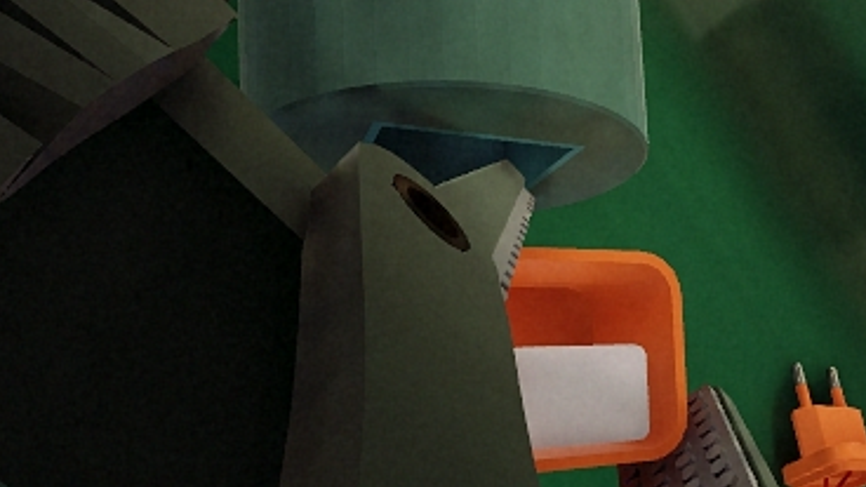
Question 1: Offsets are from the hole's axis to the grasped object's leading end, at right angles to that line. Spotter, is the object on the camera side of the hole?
Yes

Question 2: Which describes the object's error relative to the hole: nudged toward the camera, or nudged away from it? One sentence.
It's nudged toward the camera.

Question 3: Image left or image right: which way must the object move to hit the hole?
Image left

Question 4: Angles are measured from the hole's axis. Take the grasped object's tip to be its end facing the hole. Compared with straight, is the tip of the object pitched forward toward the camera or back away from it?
The tip is pitched forward toward the camera.
